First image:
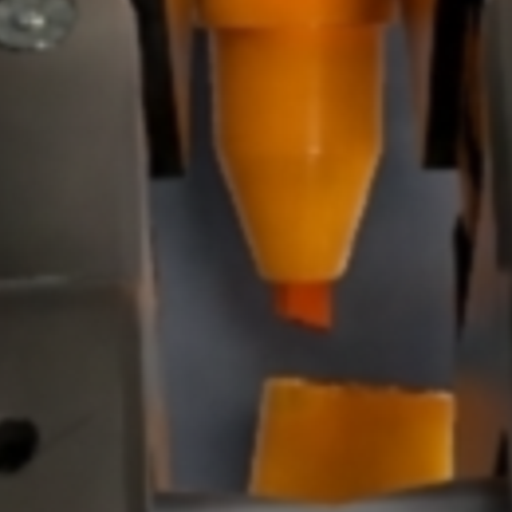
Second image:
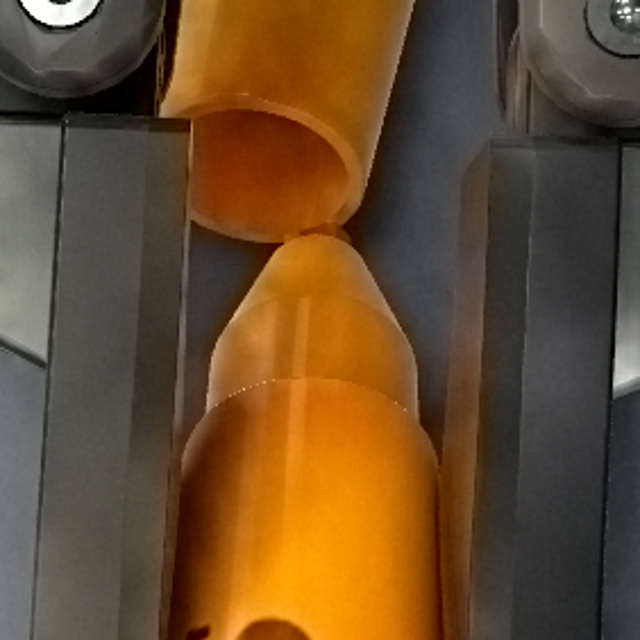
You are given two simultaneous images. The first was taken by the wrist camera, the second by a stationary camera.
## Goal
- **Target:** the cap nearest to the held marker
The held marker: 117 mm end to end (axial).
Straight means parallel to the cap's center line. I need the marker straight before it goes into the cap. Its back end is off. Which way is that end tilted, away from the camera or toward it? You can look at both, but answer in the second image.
Toward the camera.

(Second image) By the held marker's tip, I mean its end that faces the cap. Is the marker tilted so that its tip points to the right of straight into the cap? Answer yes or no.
no

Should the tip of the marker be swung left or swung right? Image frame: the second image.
It should be swung right.

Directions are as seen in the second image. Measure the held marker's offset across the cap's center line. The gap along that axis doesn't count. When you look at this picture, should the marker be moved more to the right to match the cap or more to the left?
left

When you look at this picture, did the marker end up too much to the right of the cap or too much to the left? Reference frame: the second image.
right
